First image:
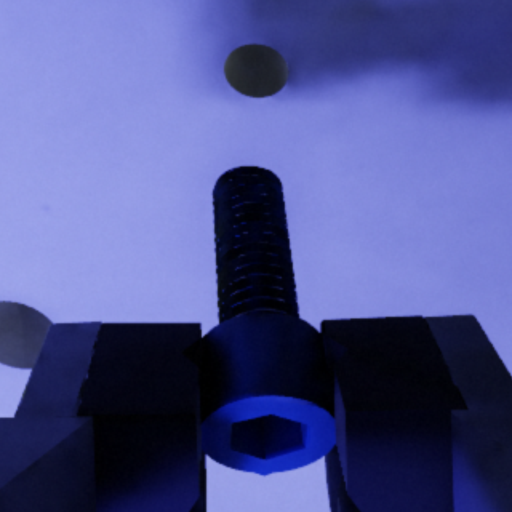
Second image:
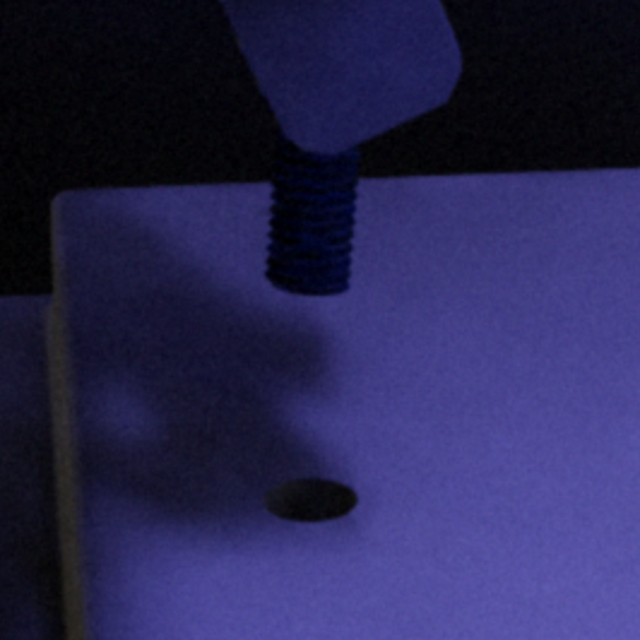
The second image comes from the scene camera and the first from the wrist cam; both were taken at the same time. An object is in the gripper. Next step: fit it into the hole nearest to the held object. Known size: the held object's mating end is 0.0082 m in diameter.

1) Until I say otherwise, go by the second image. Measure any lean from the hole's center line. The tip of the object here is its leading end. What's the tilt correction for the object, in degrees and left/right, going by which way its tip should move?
5° right
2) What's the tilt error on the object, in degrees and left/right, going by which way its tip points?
5° left
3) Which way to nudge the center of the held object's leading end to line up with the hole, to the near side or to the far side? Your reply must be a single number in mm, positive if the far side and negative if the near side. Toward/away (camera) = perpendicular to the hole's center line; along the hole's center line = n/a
-0.6
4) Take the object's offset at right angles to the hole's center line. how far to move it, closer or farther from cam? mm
closer, 0.6 mm
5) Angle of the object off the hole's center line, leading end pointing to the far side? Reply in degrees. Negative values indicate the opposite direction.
-8
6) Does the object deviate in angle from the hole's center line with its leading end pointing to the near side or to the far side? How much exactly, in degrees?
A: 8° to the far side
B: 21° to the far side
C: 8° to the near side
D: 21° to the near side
C
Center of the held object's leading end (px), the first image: (247, 186)
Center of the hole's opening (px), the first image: (256, 71)
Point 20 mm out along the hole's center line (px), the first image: (244, 170)
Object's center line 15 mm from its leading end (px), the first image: (256, 303)
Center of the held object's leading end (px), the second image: (306, 283)
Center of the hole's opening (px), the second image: (310, 499)
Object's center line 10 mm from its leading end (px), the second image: (315, 182)
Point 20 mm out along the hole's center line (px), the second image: (307, 311)
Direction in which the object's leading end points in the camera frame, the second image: [-0.09, 0.94, 0.32]
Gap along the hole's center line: 22.6 mm
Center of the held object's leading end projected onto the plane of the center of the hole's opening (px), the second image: (309, 496)
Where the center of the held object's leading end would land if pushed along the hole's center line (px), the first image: (260, 72)
